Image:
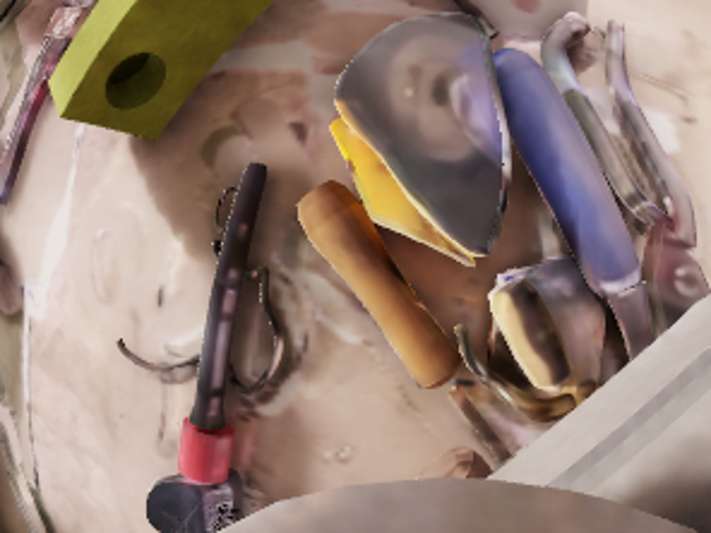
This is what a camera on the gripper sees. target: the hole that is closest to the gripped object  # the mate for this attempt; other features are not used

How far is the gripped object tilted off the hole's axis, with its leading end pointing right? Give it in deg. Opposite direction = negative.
-5

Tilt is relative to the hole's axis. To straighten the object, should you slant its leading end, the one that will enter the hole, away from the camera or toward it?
away

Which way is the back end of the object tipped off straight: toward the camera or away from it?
The back end is tipped away from the camera.

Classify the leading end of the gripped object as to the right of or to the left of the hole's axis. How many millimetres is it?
7.0 mm right

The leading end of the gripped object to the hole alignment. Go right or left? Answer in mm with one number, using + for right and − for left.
-7.0

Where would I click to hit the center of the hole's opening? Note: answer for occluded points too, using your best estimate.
x=135, y=81

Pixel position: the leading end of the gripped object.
x=434, y=473

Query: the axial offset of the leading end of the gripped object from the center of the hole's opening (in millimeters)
231.4

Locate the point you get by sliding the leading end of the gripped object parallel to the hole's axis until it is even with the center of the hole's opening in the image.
x=147, y=73

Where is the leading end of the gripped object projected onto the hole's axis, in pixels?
x=418, y=486
